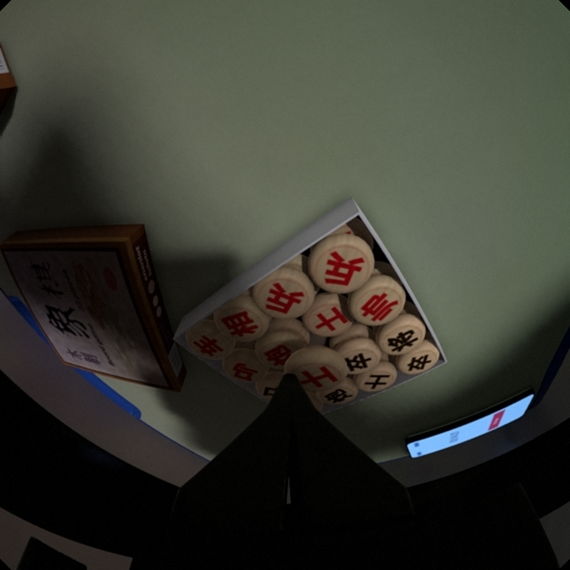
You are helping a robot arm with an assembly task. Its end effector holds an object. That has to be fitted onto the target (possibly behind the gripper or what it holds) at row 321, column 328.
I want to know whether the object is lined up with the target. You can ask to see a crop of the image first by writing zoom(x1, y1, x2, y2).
zoom(260, 260, 400, 400)
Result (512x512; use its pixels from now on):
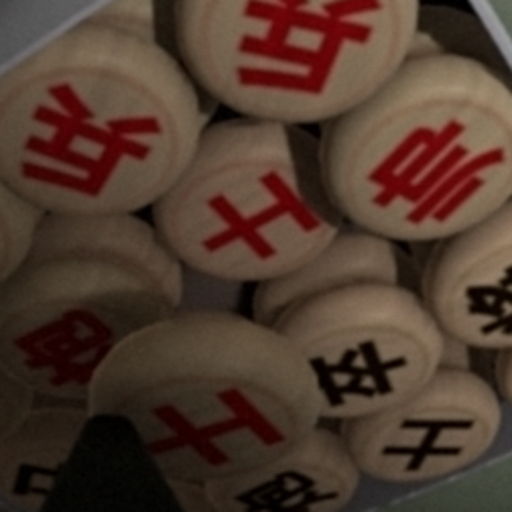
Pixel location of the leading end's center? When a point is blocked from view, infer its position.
[204, 376]
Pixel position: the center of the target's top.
[251, 222]
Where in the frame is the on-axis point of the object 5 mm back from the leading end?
[203, 410]
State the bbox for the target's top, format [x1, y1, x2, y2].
[159, 151, 343, 285]
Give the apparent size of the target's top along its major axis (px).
185 px
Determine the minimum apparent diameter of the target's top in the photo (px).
131 px
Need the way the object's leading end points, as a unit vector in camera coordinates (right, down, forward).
[0.09, -0.61, 0.79]
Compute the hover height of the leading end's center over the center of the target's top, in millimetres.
23.9 mm
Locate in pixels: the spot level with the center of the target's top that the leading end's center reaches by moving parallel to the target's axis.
[199, 236]
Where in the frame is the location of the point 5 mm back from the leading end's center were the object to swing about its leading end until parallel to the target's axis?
[205, 410]
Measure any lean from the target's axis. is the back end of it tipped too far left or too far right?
left
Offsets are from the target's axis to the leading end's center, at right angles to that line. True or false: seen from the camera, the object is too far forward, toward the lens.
False
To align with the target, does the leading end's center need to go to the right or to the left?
Right
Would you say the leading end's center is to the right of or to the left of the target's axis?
Left
